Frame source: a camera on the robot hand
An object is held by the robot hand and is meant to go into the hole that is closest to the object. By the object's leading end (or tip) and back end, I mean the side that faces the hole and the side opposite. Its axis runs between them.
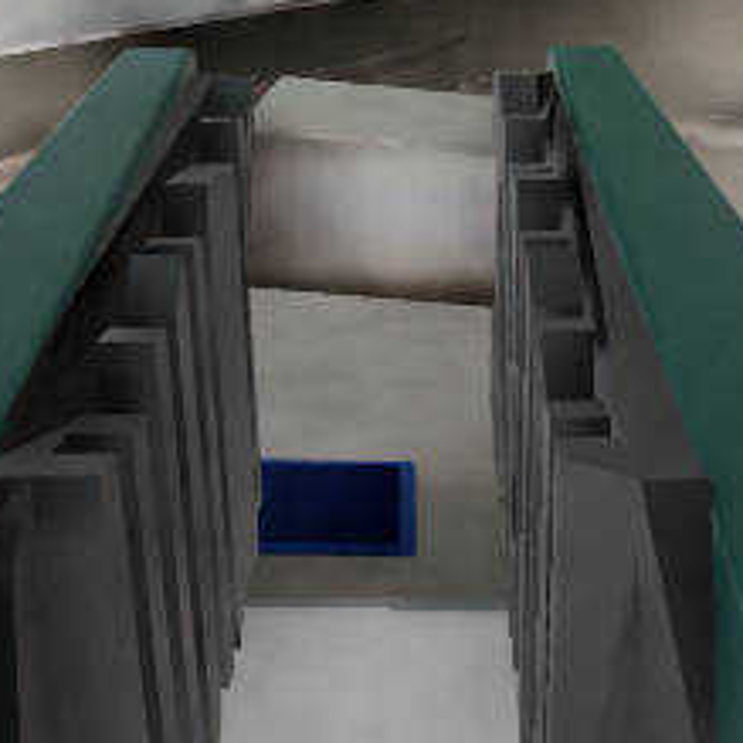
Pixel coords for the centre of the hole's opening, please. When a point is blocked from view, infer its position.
x=251, y=503

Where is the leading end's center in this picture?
x=386, y=262

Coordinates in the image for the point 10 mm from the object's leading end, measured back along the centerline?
x=388, y=113

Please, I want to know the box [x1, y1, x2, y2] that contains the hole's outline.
[78, 460, 401, 551]

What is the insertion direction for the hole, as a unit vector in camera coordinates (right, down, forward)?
[-0.04, 0.97, 0.22]

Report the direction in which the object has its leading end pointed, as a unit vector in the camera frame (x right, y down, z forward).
[-0.03, 0.93, 0.36]

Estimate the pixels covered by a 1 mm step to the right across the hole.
15.2

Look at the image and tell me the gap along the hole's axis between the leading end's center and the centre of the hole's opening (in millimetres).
17.0

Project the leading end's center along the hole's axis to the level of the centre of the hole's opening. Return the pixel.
x=380, y=509

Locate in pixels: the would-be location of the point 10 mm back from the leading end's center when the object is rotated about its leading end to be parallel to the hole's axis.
x=390, y=108

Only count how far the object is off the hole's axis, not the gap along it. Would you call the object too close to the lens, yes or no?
Yes

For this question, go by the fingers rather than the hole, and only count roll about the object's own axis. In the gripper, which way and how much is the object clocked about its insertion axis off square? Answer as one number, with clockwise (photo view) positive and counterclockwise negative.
10°

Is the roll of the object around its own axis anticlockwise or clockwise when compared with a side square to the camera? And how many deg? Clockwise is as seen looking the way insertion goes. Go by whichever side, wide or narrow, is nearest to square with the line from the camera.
10 degrees clockwise

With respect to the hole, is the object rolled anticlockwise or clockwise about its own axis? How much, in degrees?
9 degrees clockwise

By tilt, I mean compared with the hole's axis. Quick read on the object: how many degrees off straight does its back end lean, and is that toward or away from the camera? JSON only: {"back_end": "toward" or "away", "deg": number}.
{"back_end": "toward", "deg": 8}

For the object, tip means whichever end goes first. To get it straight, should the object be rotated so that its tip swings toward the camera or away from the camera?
Toward the camera
